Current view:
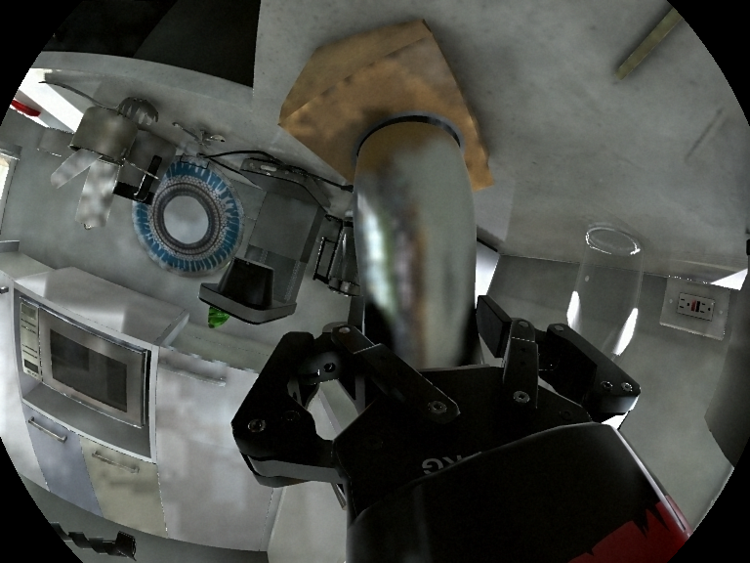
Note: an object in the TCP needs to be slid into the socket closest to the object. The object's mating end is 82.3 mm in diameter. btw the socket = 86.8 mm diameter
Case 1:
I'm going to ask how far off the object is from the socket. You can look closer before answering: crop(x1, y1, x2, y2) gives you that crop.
crop(260, 50, 640, 430)
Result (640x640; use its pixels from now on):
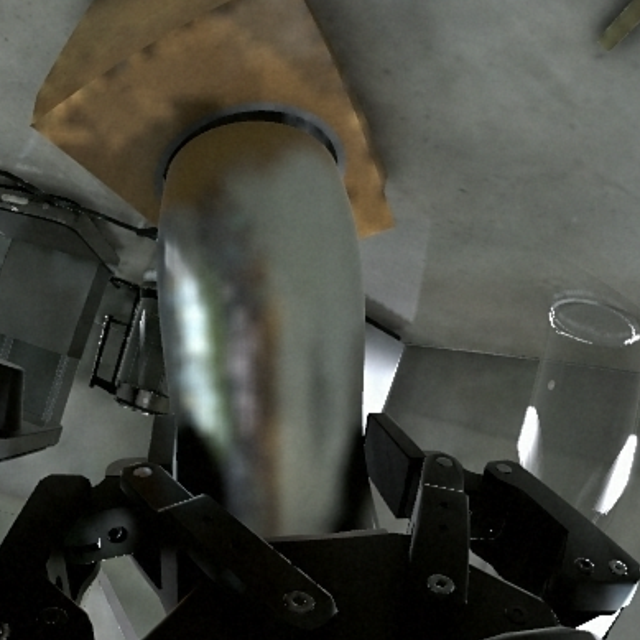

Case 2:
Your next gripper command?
Tilt the object's tail end 7.0° to the right and 3.4° toward the viewer, pivoting on its leading end. Shift the object 8 mm away from the viewer. Then guide it straight in.
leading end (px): (252, 178)
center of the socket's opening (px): (252, 179)
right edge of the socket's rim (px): (337, 162)
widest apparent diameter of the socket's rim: 176 px
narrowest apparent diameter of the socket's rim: 120 px
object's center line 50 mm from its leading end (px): (259, 269)
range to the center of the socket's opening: 23.8 cm
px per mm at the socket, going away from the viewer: 1.4
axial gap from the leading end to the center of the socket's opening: 7 mm
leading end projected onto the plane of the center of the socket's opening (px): (249, 168)
